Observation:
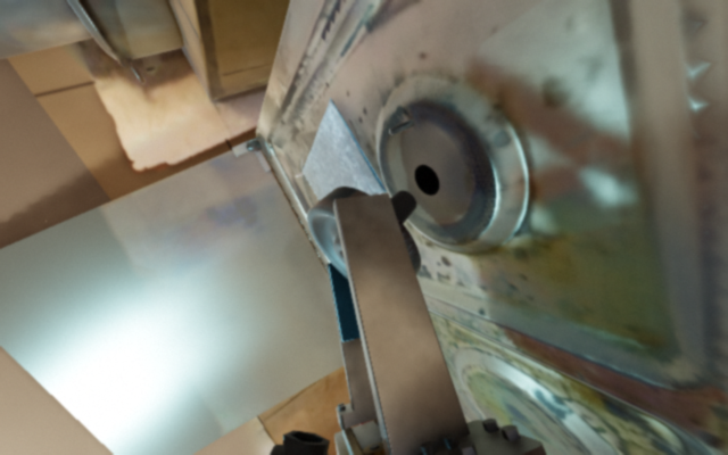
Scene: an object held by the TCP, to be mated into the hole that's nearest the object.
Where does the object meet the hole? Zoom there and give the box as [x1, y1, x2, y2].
[360, 120, 480, 240]
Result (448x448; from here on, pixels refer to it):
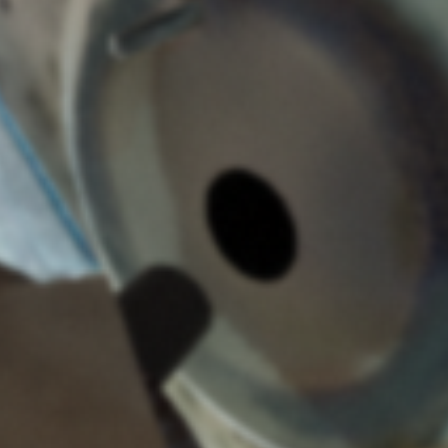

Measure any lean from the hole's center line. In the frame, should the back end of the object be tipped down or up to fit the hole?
up

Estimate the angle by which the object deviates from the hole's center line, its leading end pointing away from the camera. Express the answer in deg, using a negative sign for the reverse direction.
+5
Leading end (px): (177, 298)
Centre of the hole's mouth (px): (249, 226)
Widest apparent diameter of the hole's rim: 122 px
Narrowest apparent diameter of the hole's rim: 81 px
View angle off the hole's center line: 50°
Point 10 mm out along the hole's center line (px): (208, 250)
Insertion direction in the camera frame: [0.79, -0.48, 0.39]
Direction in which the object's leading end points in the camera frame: [0.64, -0.62, 0.45]
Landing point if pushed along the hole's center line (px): (269, 243)
